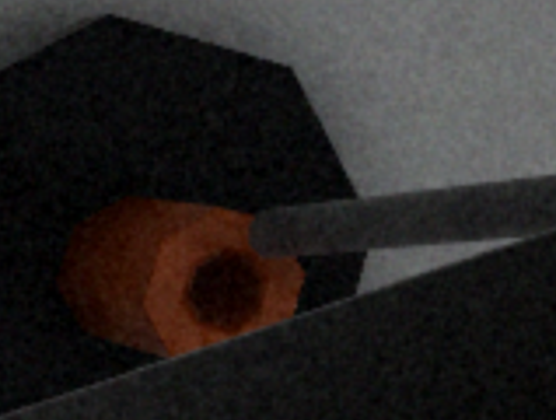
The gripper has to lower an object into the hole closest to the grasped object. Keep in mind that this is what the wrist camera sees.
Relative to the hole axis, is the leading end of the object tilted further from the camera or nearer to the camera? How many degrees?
4 degrees nearer
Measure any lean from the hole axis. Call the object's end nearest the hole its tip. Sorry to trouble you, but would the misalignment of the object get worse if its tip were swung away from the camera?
No
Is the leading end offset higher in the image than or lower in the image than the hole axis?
higher
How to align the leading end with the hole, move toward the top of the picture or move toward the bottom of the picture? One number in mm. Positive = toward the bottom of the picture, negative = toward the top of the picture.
7.6
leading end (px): [265, 234]
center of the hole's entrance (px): [225, 289]
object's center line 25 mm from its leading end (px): [356, 225]
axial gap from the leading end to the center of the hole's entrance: 11.8 mm
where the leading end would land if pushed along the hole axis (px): [234, 230]
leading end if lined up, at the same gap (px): [256, 295]
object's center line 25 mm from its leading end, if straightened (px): [338, 244]
